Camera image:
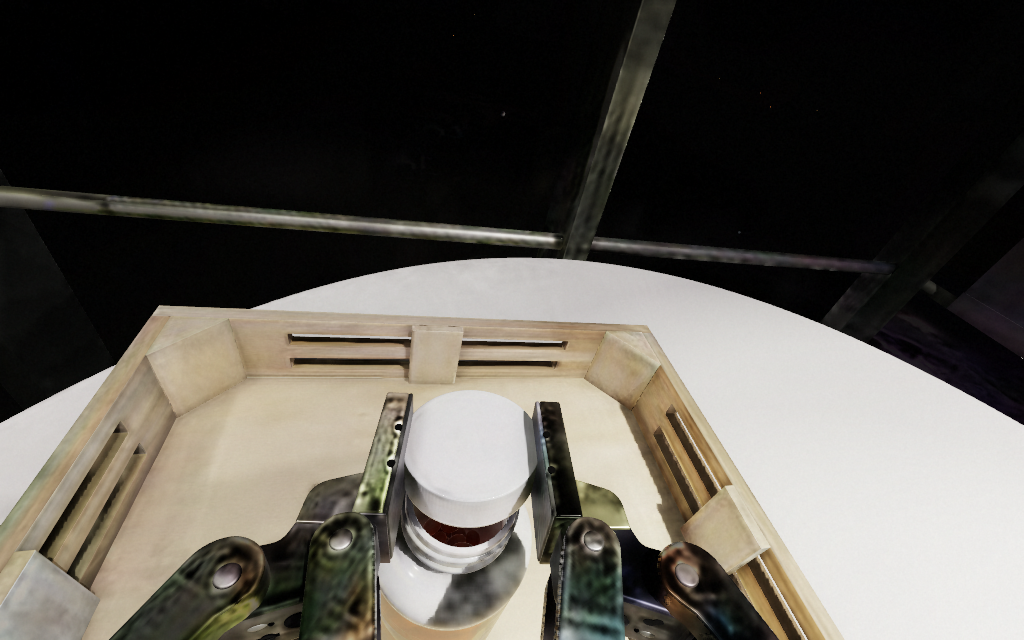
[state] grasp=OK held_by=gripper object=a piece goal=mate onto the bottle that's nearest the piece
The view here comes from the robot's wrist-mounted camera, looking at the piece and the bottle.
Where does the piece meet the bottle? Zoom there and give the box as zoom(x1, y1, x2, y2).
zoom(340, 360, 570, 590)
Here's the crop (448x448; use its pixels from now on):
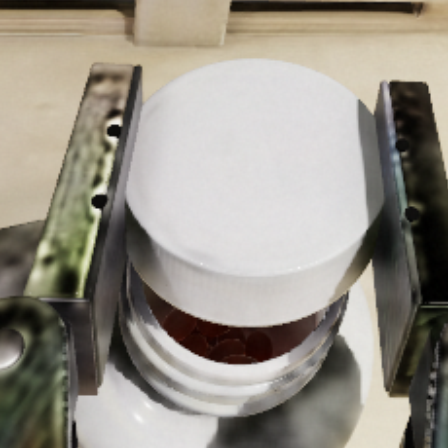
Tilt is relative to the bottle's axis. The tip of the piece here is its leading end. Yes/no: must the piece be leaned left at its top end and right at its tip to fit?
no
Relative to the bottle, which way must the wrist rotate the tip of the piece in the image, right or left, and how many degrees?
Left, 6 degrees
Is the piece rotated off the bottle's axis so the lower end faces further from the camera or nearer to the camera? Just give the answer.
Nearer
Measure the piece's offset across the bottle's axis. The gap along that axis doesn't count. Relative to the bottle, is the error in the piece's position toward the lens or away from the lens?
Away from the lens
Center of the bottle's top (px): (240, 257)
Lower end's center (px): (253, 201)
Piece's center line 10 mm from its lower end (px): (257, 158)
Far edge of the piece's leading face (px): (279, 108)
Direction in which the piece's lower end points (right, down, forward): [-0.11, 0.83, 0.54]
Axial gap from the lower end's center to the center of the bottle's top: 10.6 mm
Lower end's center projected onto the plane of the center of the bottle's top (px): (244, 236)
